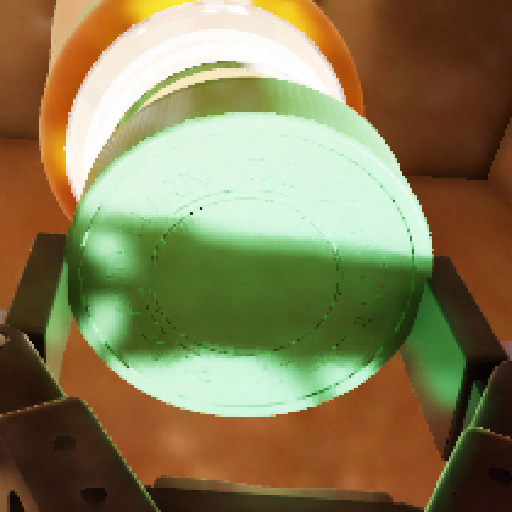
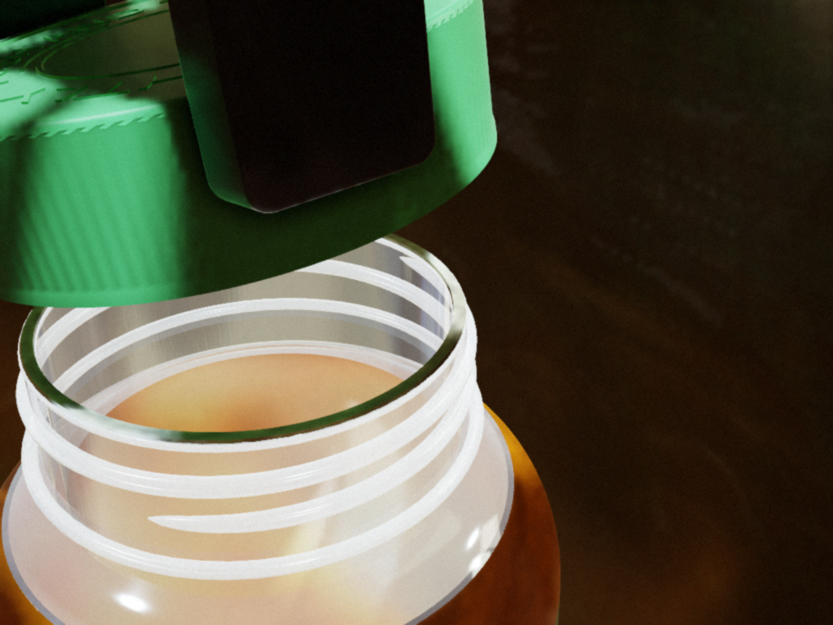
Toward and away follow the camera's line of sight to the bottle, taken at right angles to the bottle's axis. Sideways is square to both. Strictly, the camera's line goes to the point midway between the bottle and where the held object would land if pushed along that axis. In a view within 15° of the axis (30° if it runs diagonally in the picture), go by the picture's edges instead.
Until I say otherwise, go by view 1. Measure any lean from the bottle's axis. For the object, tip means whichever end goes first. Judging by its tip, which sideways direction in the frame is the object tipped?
Right
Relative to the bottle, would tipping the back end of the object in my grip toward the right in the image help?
Yes
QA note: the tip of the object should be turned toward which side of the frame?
Left
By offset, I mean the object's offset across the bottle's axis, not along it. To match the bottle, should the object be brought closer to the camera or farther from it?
Closer
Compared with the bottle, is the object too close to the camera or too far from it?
Too far
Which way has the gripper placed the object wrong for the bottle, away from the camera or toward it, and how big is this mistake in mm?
Away from the camera, 0.8 mm.
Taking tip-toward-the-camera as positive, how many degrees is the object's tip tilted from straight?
3 degrees
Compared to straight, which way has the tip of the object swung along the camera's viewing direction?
Toward the camera
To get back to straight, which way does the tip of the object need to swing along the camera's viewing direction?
Away from the camera
